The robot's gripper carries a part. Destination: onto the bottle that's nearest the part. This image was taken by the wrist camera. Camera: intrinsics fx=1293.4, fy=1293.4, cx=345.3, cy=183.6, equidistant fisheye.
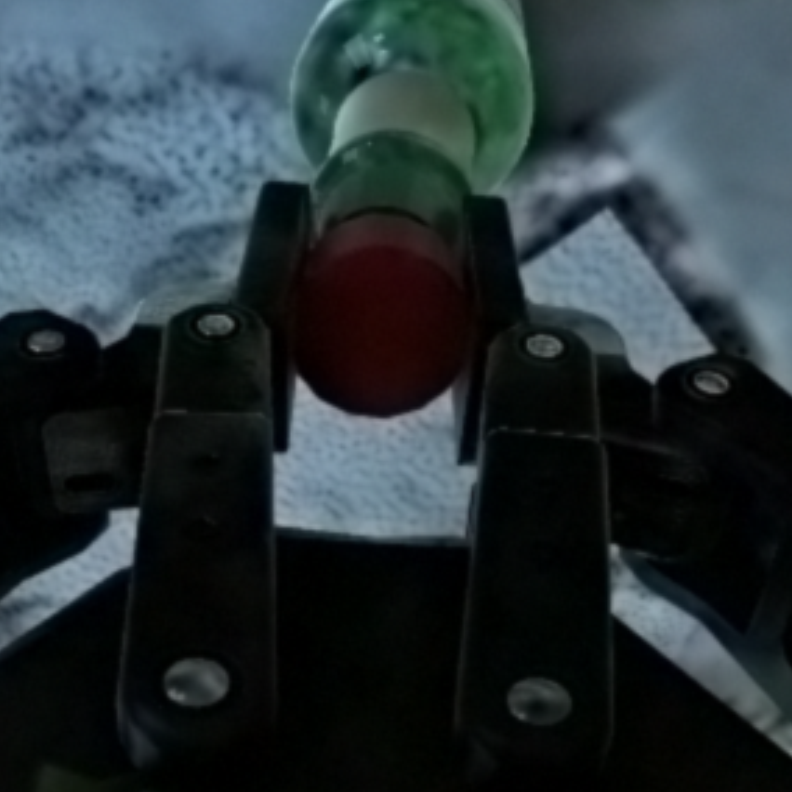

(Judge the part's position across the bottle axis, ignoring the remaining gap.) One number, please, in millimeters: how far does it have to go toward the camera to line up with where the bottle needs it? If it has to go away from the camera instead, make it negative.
+3.5 mm

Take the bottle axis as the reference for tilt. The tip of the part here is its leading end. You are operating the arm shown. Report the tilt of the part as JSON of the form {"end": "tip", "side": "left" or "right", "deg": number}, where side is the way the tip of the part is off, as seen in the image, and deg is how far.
{"end": "tip", "side": "left", "deg": 2.9}

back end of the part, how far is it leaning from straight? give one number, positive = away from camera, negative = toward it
-4.4°
